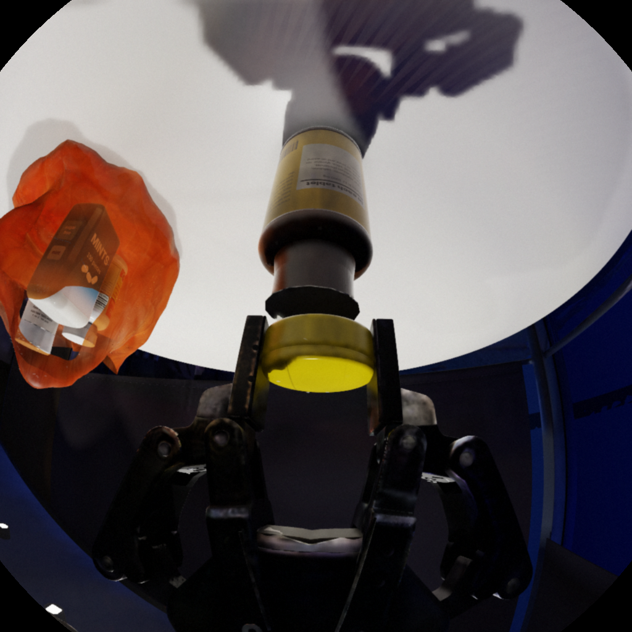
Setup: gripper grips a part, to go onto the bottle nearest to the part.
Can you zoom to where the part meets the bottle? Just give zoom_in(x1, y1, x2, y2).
zoom_in(250, 240, 430, 420)
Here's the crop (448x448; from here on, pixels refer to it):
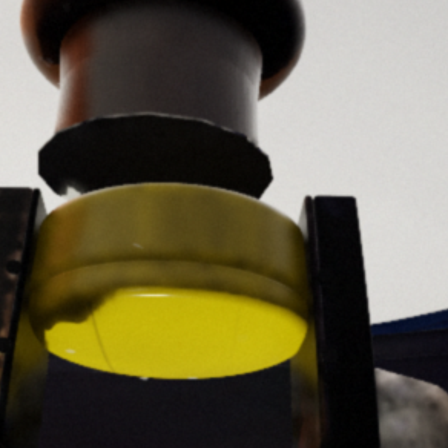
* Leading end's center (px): (171, 251)
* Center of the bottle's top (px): (154, 177)
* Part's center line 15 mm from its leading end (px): (167, 348)
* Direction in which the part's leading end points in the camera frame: [0.04, -0.86, 0.51]
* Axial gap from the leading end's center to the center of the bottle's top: 12.0 mm
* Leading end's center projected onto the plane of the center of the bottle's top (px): (174, 178)
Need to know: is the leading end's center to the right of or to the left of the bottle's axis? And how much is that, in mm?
Right, 3.0 mm
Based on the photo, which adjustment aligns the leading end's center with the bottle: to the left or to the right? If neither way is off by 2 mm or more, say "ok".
Left
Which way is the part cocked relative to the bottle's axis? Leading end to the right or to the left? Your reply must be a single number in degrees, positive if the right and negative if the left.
0.2
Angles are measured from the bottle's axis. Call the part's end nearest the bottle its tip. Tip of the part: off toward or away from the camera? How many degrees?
Away, 5.2°
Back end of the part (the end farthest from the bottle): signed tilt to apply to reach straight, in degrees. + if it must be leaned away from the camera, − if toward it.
5.2°
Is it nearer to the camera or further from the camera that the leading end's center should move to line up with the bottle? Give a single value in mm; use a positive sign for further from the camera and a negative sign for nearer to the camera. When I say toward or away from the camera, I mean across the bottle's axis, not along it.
-0.3
